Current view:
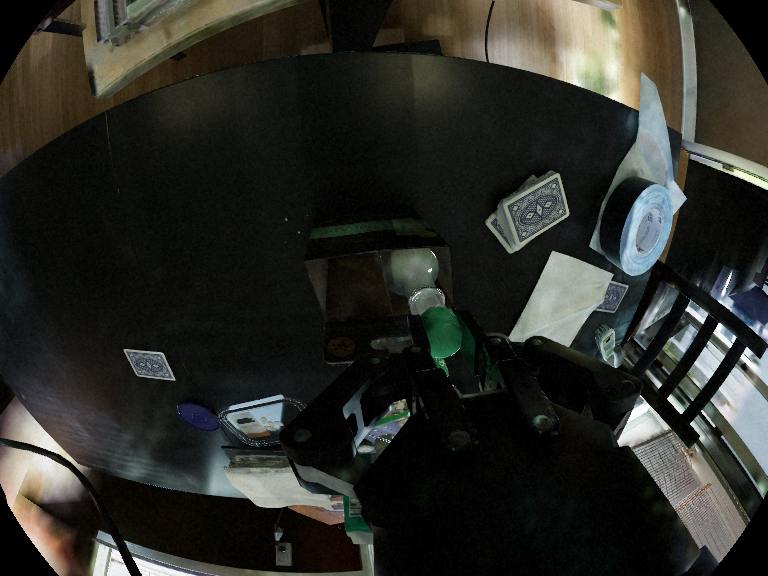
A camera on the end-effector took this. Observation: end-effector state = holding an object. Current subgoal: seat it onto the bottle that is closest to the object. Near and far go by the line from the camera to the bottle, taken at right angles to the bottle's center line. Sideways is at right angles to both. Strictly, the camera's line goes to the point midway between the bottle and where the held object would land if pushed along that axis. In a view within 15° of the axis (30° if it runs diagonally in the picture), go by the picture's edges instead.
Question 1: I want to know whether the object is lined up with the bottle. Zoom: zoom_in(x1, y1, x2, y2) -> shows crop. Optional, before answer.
zoom_in(380, 270, 480, 370)
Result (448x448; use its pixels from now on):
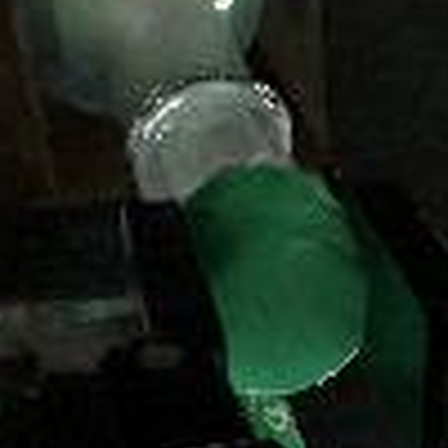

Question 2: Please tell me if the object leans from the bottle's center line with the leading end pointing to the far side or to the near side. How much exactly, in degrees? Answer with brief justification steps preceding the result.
If it were straight, the object would be seen about 42° from end-on
It's seen about 35° from end-on
Its tail end leans 42 - 35 = 7° to the near side, so its leading end points to the far side
=> Far side, 7°

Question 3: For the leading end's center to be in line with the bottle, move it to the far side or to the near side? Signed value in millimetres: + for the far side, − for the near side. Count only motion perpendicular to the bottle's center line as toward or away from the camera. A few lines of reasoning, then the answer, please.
Leading end at (255, 244), bottle at (239, 211)
Gap along the axis ≈ 12.6 mm
Pushed straight on, it lands at (230, 191)
Its miss has a component of 21.6 px to the near side
Scale that way ≈ 5.32 px/mm
Offset = 21.6 / 5.32 = 4.1 mm
=> 4.1

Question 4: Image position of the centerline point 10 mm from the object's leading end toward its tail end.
(268, 285)

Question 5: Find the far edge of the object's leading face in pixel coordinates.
(285, 310)

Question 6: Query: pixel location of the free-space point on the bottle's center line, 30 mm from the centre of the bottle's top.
(302, 346)

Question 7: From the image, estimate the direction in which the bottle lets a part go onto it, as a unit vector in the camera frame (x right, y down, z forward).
[-0.14, -0.50, 0.85]

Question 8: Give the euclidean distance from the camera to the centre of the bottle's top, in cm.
19.6 cm

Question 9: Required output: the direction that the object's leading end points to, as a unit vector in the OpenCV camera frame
[-0.03, -0.43, 0.90]
